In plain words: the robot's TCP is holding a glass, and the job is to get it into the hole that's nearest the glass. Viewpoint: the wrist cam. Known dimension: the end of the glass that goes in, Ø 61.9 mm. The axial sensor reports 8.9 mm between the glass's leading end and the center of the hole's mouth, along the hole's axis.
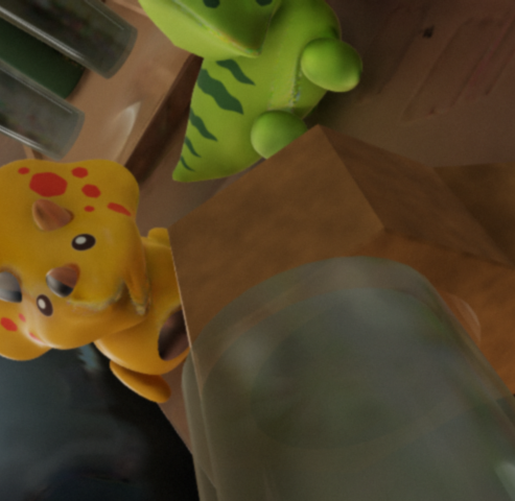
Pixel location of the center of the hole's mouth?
[368, 377]
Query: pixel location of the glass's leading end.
[317, 360]
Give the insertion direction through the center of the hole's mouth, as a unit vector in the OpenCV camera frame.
[-0.27, -0.63, 0.73]
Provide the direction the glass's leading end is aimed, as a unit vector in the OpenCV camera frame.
[-0.28, -0.63, 0.72]
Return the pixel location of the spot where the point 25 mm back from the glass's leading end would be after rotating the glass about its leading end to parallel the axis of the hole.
[357, 460]
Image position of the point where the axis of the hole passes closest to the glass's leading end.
[381, 404]
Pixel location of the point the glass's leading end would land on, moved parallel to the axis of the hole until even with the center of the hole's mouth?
[305, 331]
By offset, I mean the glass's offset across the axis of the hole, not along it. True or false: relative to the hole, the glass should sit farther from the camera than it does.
True
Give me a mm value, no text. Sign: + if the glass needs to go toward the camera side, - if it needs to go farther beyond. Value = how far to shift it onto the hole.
-27.9
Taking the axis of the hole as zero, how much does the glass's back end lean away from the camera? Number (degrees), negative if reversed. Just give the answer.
1
